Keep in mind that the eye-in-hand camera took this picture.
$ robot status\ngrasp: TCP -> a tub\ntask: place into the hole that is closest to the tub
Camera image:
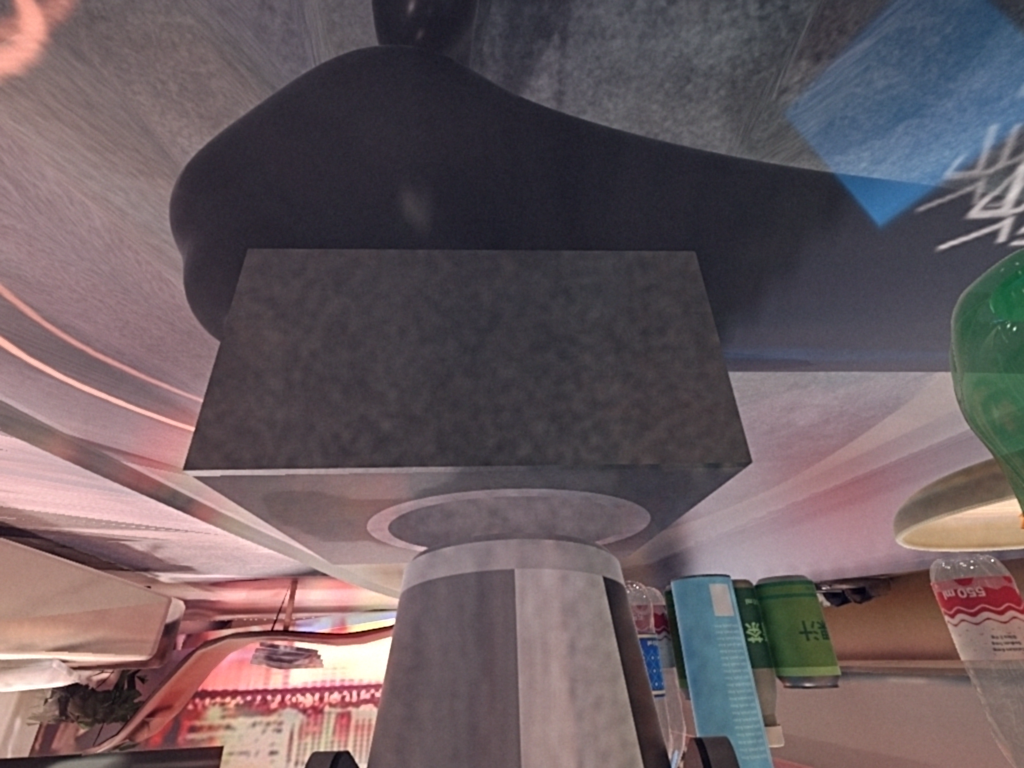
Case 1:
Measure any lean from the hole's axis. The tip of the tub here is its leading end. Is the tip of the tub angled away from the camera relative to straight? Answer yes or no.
yes
